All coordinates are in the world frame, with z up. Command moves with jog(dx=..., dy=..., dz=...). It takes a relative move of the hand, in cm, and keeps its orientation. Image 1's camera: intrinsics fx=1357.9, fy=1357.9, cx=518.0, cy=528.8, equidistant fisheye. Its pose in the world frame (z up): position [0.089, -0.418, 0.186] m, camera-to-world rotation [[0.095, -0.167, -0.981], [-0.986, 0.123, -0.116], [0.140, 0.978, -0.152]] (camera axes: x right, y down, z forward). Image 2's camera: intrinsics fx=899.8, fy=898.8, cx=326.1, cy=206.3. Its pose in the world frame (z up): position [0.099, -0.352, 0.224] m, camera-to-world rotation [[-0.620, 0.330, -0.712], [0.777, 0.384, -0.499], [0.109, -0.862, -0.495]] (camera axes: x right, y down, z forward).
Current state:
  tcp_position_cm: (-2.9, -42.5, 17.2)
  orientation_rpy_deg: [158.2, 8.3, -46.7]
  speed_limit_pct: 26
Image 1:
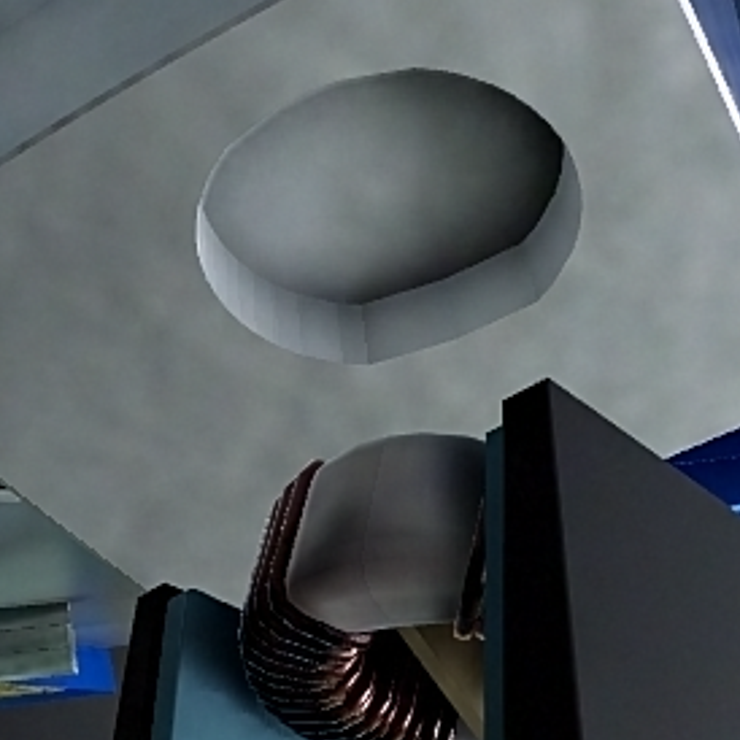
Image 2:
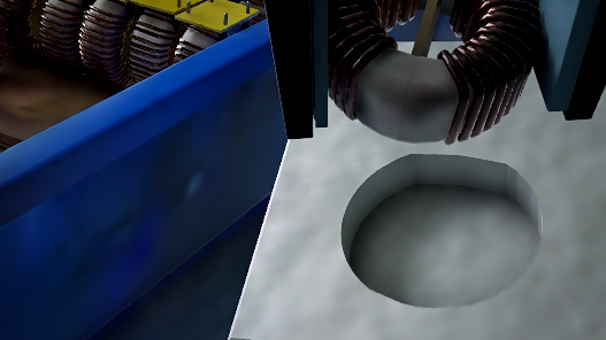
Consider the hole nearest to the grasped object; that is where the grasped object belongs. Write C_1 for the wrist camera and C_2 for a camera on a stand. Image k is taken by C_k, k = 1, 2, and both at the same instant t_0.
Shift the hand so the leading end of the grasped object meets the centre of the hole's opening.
jog(dx=-1.4, dy=0.3, dz=-3.7)

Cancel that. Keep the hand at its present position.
jog(dx=0.0, dy=0.0, dz=0.0)
